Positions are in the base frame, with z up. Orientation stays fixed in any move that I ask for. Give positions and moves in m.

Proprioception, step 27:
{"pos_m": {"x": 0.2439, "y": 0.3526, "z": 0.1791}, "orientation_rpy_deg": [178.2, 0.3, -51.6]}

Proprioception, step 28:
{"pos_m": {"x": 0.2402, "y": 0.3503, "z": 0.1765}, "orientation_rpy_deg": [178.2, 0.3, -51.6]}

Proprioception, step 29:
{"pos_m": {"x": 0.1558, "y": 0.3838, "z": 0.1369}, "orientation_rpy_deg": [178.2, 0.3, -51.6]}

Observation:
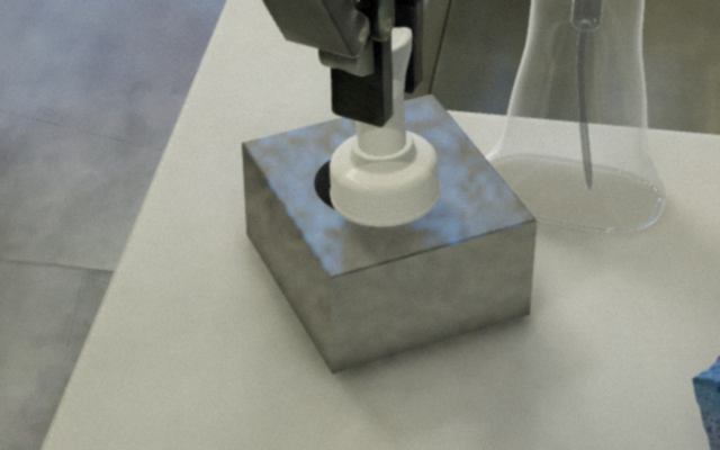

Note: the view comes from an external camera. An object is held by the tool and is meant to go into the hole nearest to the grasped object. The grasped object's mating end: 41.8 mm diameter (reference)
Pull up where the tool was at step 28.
{"x": 0.2402, "y": 0.3503, "z": 0.1765}
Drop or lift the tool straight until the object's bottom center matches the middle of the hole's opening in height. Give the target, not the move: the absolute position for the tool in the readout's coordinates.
{"x": 0.1558, "y": 0.3838, "z": 0.1300}
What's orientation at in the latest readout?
[178.2, 0.3, -51.6]
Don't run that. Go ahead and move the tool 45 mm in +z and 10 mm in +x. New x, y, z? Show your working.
Now at {"x": 0.1558, "y": 0.3838, "z": 0.1369}
Move by {"x": 0.0100, "y": 0.0000, "z": 0.0450}
x: 0.1558 + 0.0100 = 0.1658
y: 0.3838 + 0.0000 = 0.3838
z: 0.1369 + 0.0450 = 0.1819
=> {"x": 0.1658, "y": 0.3838, "z": 0.1819}
